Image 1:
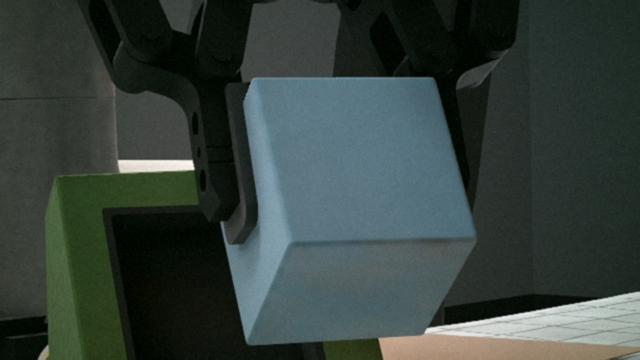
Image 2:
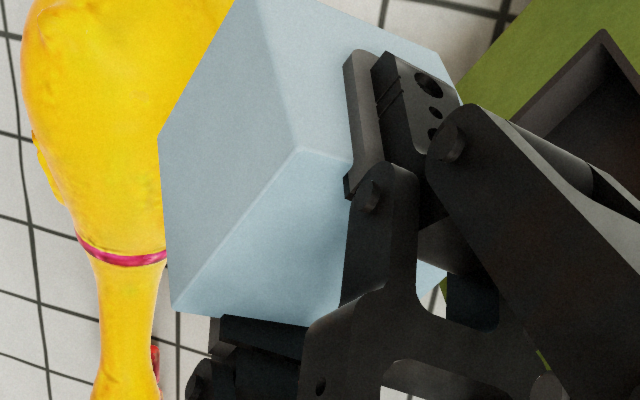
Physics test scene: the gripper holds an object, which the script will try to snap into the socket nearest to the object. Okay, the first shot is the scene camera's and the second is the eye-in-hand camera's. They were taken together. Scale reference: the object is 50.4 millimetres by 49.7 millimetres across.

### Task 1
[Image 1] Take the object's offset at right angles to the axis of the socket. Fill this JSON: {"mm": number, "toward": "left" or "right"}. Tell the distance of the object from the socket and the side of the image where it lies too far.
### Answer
{"mm": 22.3, "toward": "right"}
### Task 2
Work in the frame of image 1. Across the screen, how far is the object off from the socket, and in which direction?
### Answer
22.3 mm to the right
